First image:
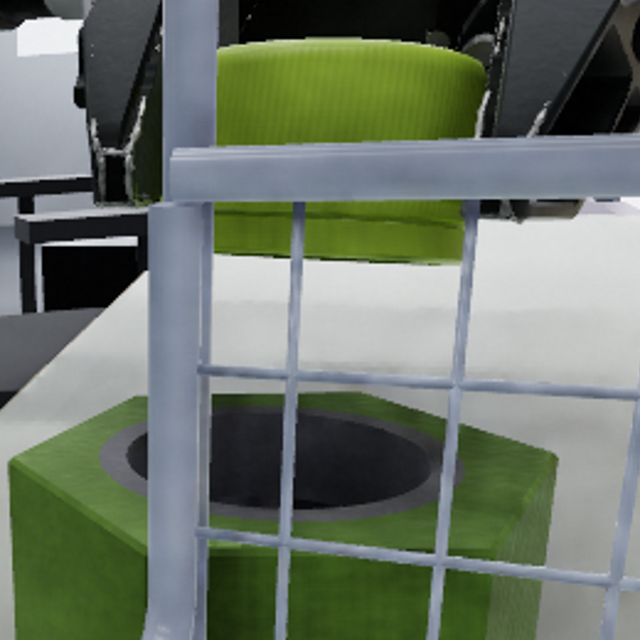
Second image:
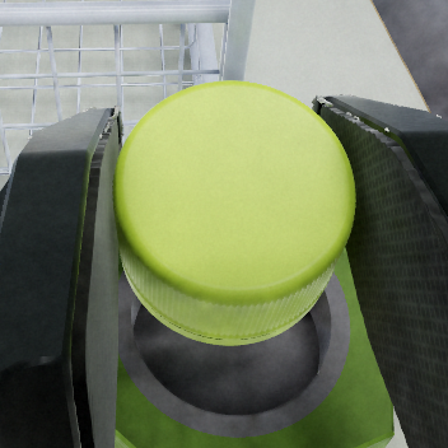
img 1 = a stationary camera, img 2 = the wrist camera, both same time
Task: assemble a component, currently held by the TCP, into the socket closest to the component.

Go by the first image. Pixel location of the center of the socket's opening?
[273, 454]
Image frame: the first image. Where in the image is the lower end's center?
[305, 258]
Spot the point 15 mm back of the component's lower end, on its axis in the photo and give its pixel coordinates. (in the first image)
[322, 101]
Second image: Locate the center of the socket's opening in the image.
[231, 310]
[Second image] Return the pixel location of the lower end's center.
[226, 235]
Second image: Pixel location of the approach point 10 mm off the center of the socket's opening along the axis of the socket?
[237, 280]
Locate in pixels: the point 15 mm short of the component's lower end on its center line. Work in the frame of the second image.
[233, 189]
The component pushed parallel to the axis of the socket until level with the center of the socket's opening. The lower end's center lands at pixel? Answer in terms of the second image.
[215, 306]
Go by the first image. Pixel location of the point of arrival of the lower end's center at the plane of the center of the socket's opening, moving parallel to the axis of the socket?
[295, 459]
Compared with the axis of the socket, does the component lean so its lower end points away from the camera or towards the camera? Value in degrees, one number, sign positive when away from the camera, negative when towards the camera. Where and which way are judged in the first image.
-9
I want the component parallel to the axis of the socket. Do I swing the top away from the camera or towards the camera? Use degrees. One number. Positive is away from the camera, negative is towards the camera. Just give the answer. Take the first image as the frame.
-9
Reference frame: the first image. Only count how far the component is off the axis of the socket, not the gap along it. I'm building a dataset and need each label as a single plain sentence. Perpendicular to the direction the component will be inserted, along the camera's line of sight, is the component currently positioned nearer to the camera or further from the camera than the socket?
It is positioned nearer to the camera.
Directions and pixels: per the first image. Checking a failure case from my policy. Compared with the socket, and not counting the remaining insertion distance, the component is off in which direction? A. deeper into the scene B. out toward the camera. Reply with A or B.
B
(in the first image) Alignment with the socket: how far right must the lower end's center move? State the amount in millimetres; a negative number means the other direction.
-2.3
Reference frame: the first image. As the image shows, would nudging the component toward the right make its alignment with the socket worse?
Yes
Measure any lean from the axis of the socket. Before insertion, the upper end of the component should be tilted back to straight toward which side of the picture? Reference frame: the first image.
Left
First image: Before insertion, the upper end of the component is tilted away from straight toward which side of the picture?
Right
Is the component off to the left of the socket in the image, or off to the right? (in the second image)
It's off to the left.
